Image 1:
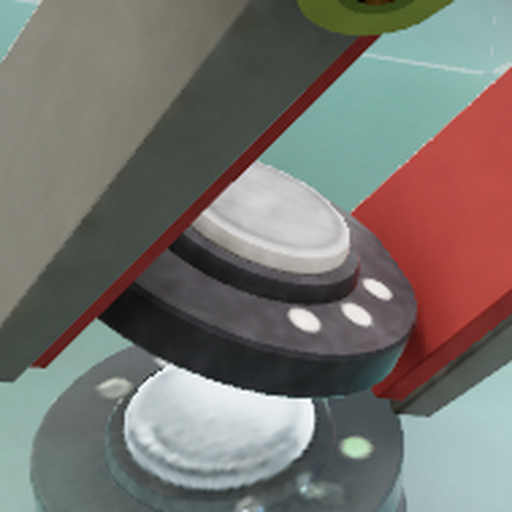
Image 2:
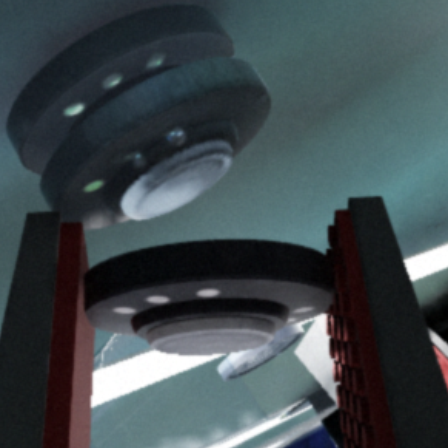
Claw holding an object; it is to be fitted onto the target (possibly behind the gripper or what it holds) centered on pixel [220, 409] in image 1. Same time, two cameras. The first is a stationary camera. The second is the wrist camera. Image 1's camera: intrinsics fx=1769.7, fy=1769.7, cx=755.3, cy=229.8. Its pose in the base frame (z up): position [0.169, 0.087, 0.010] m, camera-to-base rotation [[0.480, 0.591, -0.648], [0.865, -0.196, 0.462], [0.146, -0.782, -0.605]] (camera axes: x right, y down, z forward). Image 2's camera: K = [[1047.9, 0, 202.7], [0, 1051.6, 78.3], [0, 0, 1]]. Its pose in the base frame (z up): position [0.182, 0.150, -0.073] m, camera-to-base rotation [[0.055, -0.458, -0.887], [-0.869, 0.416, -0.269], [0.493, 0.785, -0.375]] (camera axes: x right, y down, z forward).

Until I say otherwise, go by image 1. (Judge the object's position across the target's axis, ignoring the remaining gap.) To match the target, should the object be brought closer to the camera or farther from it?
Closer
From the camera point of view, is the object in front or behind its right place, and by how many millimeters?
Behind, 5.1 mm
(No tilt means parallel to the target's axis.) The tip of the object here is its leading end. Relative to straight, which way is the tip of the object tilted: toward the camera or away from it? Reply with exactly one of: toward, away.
toward
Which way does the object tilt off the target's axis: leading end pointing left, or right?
Left
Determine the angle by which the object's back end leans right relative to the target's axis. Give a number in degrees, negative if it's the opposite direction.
24
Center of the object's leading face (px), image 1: (225, 284)
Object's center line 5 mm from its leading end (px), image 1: (246, 242)
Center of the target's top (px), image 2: (182, 187)
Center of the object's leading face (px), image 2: (207, 275)
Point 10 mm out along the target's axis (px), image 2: (216, 246)
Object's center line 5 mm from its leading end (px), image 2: (209, 310)
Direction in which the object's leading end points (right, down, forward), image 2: [-0.06, -0.90, 0.42]
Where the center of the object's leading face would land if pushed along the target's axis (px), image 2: (167, 206)
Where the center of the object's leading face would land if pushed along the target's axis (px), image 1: (229, 373)
